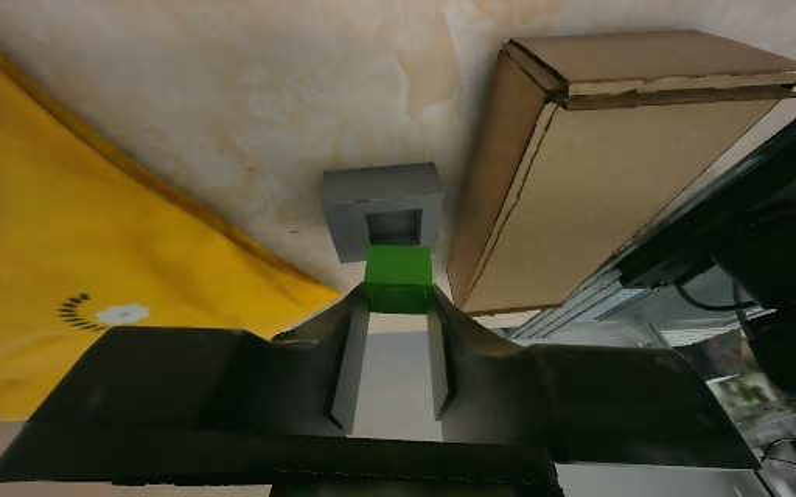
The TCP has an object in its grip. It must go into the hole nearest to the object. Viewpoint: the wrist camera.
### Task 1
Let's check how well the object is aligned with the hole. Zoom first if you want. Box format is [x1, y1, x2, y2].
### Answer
[300, 180, 460, 340]
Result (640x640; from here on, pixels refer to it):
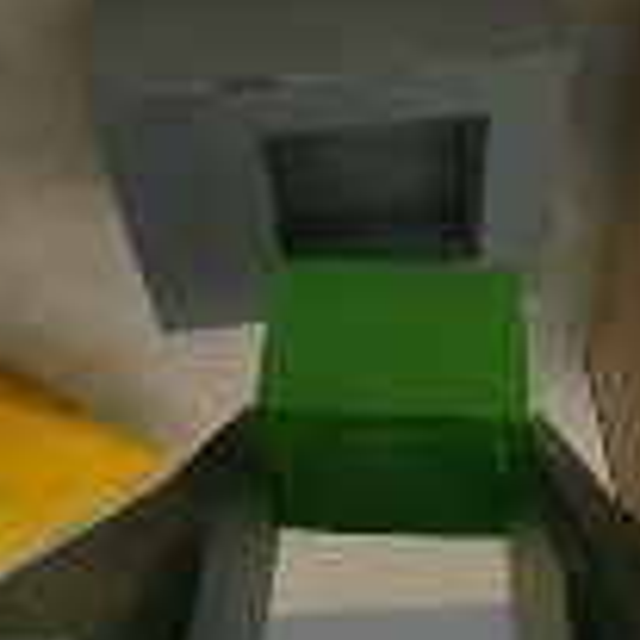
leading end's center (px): (396, 334)
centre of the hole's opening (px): (375, 204)
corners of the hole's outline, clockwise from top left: (252, 136), (489, 113), (479, 261), (278, 282)
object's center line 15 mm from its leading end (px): (392, 429)
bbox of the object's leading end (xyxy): [273, 257, 524, 399]
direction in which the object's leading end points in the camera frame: [0.04, -0.78, 0.62]
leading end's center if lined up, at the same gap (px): (395, 345)
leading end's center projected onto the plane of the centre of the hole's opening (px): (376, 192)
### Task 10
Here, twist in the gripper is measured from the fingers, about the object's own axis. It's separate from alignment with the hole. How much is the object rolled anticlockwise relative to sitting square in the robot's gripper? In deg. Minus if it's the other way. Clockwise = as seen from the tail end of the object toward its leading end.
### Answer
-2
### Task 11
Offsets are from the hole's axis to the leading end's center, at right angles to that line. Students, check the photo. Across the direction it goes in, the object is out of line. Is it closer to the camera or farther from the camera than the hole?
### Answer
Closer
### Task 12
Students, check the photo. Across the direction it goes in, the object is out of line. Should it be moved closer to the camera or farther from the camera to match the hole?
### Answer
Farther
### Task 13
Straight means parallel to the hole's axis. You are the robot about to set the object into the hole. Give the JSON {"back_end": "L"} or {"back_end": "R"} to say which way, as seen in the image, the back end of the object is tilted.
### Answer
{"back_end": "L"}
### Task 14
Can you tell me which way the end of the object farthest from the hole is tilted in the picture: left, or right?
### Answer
Left
